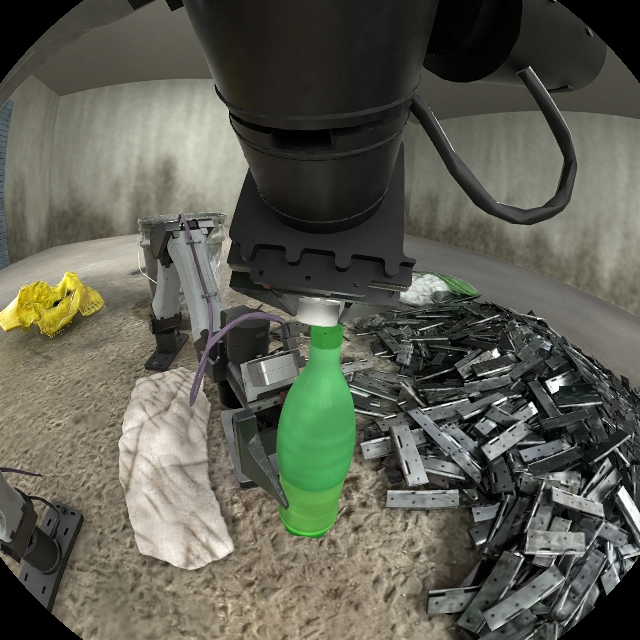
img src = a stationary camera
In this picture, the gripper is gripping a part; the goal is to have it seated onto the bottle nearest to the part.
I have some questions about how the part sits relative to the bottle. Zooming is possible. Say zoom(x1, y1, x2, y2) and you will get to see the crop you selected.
zoom(270, 270, 370, 370)
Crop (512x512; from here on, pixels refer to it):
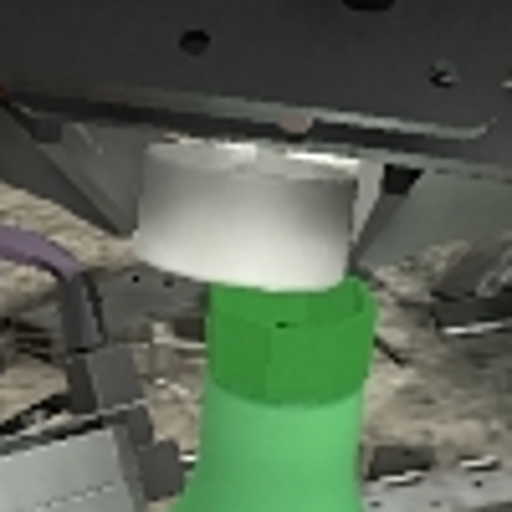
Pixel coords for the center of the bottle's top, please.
(293, 293)
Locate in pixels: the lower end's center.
(236, 266)
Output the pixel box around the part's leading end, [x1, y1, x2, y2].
[130, 243, 341, 292]
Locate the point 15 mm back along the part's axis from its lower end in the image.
(251, 160)
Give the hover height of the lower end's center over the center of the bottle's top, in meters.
0.0051 m
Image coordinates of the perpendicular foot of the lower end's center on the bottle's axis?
(296, 261)
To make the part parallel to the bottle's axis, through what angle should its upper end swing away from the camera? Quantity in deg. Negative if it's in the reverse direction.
-13
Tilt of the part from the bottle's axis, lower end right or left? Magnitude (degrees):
left, 4°
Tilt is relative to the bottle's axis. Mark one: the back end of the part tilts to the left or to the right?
right
